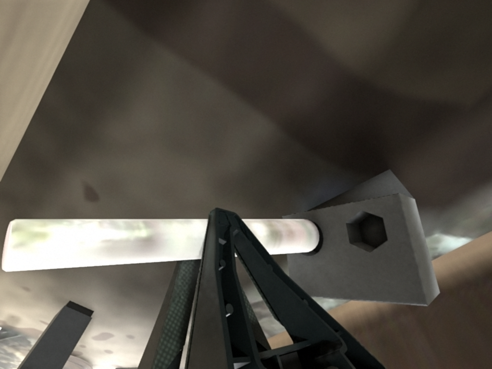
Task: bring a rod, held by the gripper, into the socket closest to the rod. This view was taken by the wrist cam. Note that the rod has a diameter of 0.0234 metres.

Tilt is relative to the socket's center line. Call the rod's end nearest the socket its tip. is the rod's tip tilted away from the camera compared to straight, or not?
yes
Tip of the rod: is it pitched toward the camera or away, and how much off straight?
Away, 4°
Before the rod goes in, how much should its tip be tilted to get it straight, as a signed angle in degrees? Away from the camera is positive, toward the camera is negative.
-4°
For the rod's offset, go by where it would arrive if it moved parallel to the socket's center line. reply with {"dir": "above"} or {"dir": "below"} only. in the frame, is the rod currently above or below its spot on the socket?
{"dir": "above"}
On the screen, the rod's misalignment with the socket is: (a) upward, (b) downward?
(a) upward
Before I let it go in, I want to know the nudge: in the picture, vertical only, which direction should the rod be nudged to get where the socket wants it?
Down
